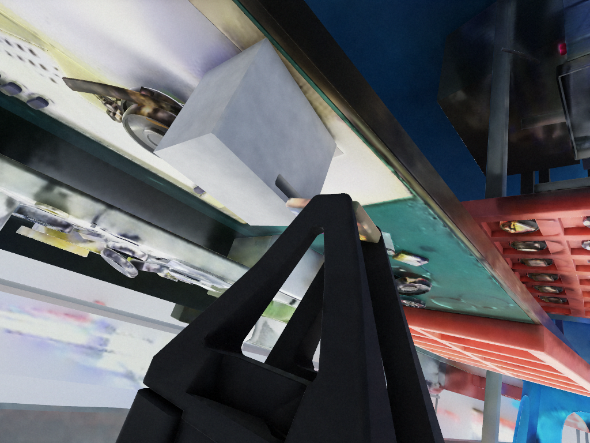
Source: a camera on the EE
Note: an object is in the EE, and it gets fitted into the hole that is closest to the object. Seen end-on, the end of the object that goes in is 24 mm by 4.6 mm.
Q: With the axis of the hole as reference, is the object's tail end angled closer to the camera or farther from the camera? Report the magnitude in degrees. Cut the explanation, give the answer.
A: Closer, 3 degrees
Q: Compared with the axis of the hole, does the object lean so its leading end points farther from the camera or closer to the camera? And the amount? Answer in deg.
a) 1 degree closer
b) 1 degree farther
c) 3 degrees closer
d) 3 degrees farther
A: d
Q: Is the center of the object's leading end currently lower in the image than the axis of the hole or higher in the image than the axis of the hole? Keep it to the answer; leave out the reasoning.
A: Lower
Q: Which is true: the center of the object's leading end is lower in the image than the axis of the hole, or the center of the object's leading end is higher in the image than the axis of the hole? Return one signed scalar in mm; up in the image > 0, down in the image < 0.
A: -10
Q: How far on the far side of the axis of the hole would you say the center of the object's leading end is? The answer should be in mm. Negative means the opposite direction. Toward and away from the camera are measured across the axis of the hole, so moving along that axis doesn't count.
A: -2
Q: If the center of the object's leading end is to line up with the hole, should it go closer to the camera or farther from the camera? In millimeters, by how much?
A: Farther, 2 mm
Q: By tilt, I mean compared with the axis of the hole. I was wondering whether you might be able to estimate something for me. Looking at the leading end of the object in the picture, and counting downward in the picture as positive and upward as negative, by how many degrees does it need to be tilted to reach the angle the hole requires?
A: +5°
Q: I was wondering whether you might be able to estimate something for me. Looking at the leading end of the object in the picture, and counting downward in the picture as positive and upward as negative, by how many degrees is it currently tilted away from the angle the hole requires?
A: -5°
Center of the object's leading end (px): (301, 215)
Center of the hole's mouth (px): (292, 194)
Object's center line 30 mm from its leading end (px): (361, 222)
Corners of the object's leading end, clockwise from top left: (288, 196), (316, 224), (312, 233), (283, 205)
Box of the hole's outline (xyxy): [274, 172, 308, 214]
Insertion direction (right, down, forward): [-0.78, 0.00, 0.63]
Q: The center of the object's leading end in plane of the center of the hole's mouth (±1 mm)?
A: No
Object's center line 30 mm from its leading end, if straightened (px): (363, 215)
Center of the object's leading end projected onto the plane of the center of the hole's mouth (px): (290, 216)
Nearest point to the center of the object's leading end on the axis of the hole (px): (303, 194)
